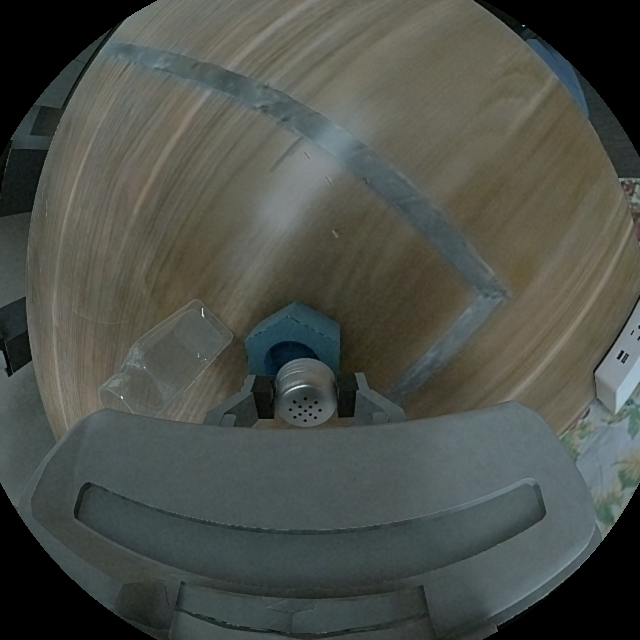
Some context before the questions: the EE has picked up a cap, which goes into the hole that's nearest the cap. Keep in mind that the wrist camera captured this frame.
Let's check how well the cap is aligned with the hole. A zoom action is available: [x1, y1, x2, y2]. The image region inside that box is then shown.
[210, 290, 370, 450]
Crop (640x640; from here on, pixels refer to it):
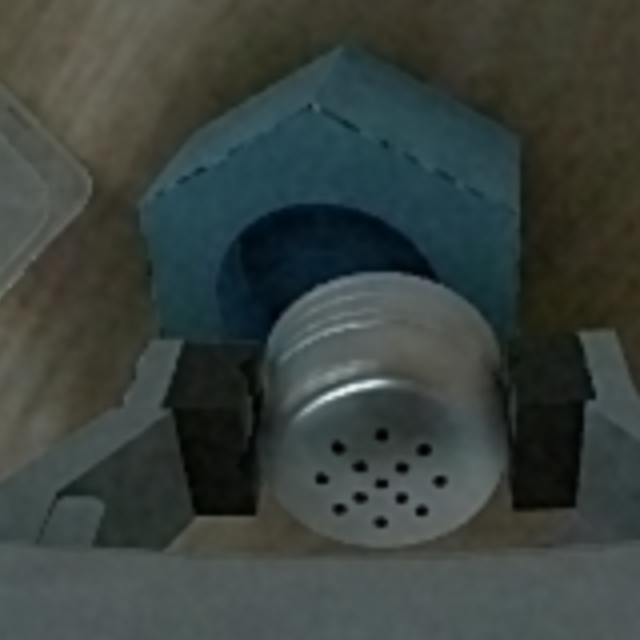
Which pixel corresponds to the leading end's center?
(382, 374)
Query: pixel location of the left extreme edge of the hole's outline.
(217, 274)
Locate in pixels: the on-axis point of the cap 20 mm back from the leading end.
(381, 470)
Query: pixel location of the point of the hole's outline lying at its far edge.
(306, 393)
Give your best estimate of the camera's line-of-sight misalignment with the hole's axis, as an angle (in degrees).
34 degrees
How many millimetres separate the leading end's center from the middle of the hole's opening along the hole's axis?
10.1 mm
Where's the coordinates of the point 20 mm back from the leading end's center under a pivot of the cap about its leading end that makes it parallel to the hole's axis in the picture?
(361, 470)
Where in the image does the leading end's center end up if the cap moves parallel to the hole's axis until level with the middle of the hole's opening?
(391, 334)
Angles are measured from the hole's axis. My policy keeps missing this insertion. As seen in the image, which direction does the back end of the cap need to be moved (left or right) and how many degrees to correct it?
Left, 6 degrees
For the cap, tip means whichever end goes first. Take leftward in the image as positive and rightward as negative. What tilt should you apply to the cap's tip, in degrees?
-6°
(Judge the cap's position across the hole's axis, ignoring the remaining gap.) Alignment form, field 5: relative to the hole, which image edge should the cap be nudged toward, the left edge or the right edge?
Left edge
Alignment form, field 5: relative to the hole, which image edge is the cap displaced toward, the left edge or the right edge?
Right edge
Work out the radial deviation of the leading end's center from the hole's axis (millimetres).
10.1 mm
